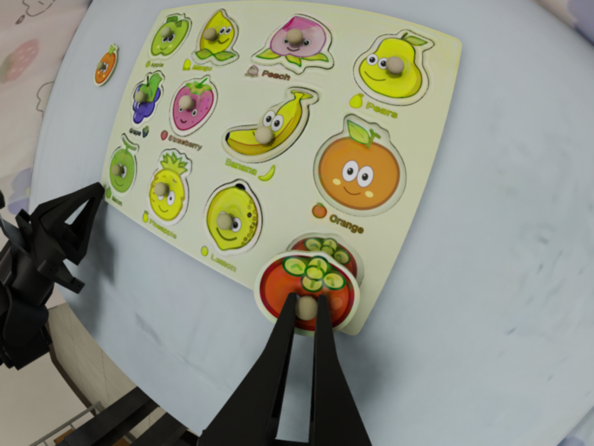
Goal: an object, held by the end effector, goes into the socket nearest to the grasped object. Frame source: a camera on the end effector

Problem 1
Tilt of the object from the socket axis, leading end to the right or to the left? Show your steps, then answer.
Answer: Leading end at [306, 293]
10 mm back along its center line: [305, 301]
If it were straight, that would be at [301, 300]
The difference has a component of 3.7 px to the right
At about 2.04 px/mm, that's 3.7 / 2.04 = 1.8 mm
Its rear end leans asin(1.8 / 10) = 10° that way, so its leading end points to the left
=> Left

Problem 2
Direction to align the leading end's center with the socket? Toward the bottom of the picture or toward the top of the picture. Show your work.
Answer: Leading end at [306, 293], socket at [322, 269]
Gap along the axis ≈ 38.7 mm
Pushed straight in, it lands at [321, 272]
Its miss has a component of 2.9 px toward the bottom of the picture
Scale that way ≈ 1.46 px/mm
Offset = 2.9 / 1.46 = 2.0 mm
=> Up

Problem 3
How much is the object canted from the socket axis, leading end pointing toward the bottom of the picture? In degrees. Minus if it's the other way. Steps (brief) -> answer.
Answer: Leading end at [306, 293]
10 mm back along its center line: [305, 301]
If it were straight, that would be at [301, 300]
The difference has a component of 0.8 px toward the bottom of the picture
At about 1.9 px/mm, that's 0.8 / 1.9 = 0.4 mm
Its rear end leans asin(0.4 / 10) = 2° that way, so its leading end points toward the top of the picture
=> -2

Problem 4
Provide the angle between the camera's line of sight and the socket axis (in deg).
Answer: 19 deg

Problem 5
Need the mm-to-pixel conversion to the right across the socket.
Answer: 1.5

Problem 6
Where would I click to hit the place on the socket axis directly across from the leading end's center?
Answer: [307, 289]
